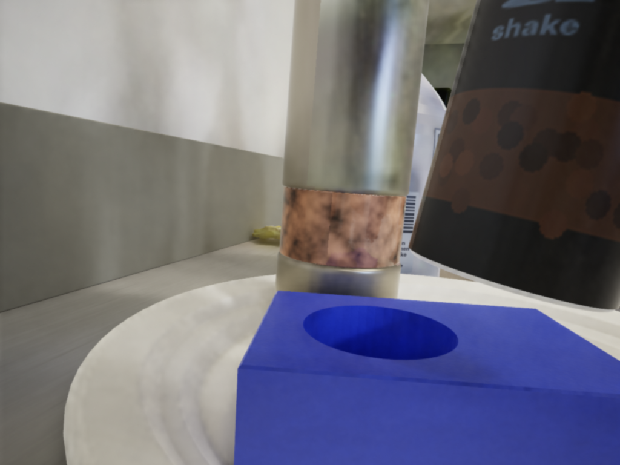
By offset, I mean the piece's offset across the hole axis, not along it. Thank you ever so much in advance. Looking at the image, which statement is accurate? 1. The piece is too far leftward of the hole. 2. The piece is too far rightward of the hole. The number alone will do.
2
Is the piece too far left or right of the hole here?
right
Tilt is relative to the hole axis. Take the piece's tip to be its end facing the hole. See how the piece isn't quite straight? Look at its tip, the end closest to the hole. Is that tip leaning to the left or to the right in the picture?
Left
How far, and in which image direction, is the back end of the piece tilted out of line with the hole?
10° to the right
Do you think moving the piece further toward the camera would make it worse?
Yes
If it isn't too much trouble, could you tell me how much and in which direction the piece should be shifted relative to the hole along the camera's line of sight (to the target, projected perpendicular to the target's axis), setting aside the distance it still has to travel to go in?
21.6 mm away from the camera
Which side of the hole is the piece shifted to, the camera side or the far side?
The camera side, 21.6 mm.
